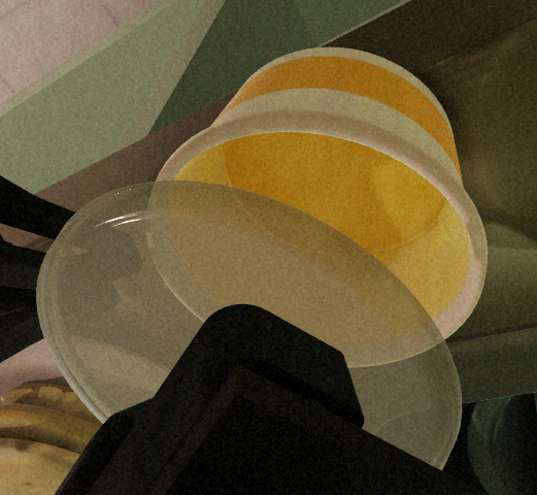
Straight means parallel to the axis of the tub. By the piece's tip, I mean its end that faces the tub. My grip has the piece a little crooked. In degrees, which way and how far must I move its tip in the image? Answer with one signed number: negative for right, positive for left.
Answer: 9.9°
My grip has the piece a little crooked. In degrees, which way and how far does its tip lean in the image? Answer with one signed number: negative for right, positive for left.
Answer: -9.9°
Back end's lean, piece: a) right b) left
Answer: b
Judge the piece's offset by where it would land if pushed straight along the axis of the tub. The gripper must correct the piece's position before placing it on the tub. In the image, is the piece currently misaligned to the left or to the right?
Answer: To the left
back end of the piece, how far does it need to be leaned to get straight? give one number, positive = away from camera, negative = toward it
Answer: +4.2°
